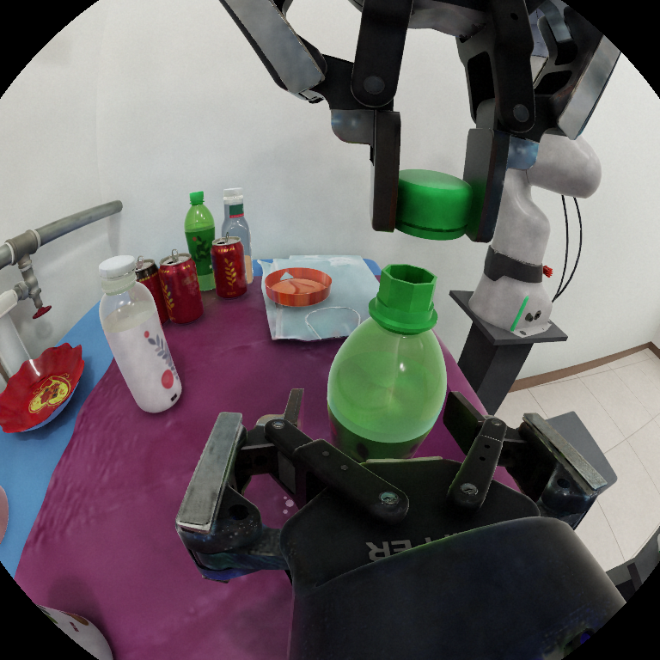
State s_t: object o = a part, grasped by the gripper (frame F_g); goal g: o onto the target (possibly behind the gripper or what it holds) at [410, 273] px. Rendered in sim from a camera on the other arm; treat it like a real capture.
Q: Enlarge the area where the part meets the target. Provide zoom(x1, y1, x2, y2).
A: zoom(270, 150, 500, 380)
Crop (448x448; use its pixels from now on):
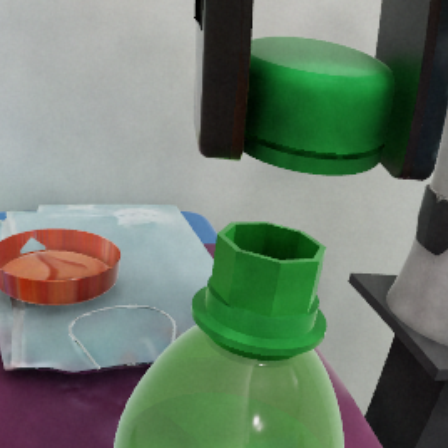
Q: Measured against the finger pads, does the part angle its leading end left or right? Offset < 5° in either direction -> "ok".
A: ok
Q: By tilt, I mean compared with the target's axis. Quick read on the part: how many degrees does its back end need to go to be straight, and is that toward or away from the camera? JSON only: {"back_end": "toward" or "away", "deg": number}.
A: {"back_end": "away", "deg": 14.3}
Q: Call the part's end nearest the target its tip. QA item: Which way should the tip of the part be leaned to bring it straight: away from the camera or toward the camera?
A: The tip should be leaned 14.3° toward the camera.
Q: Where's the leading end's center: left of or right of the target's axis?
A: right
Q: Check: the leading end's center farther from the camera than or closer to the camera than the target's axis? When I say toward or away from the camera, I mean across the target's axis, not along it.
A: closer
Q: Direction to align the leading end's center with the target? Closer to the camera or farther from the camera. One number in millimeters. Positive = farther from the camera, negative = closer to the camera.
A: 9.1
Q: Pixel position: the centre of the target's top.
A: (272, 240)
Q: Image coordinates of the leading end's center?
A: (304, 137)
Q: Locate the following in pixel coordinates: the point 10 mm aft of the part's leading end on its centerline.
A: (310, 87)
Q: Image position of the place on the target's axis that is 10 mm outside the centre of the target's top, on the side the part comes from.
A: (280, 196)
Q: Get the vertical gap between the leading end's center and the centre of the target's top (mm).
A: 24.7
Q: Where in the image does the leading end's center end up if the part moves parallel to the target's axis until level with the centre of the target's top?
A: (284, 258)
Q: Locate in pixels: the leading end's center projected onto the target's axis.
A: (290, 128)
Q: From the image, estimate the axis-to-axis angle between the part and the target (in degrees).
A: 14.3
